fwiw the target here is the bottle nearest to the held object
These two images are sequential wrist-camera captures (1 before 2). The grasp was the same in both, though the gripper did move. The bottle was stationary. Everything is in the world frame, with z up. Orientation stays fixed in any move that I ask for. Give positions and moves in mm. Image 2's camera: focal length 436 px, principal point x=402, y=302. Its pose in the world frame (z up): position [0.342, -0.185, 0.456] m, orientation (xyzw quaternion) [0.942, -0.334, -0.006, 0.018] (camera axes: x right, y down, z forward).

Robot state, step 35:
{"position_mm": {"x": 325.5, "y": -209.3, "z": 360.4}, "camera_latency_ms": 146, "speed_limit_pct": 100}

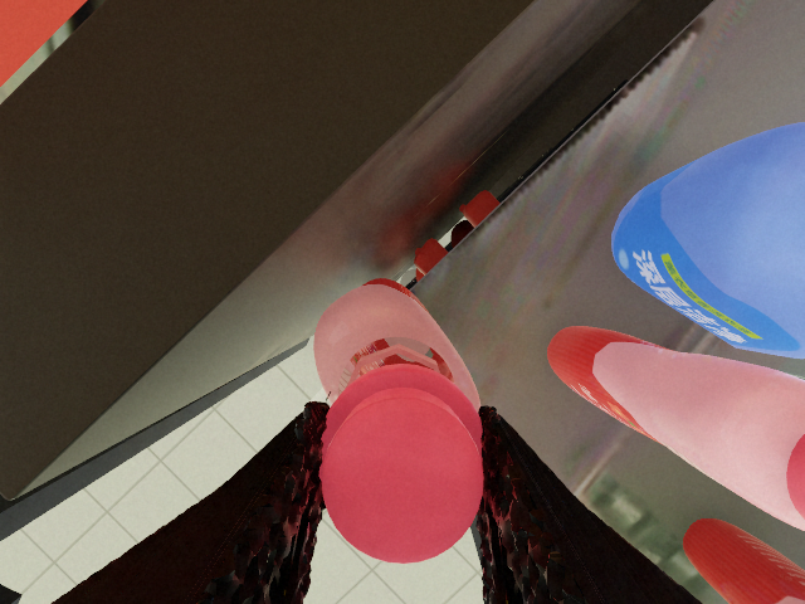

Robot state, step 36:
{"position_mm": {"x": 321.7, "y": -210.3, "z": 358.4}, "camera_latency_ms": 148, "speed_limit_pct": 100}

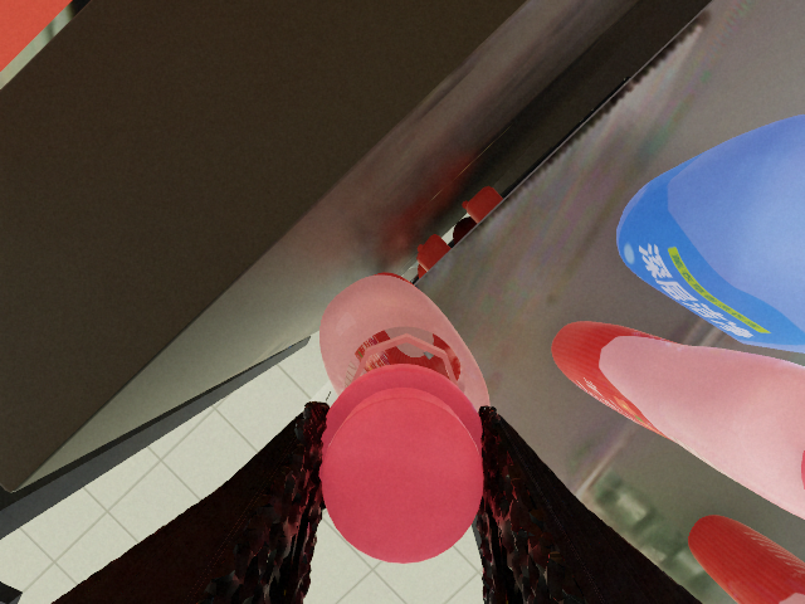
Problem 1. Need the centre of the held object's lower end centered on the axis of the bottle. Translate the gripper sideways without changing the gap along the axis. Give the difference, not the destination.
{"x": 5.1, "y": 5.4, "z": 0.0}
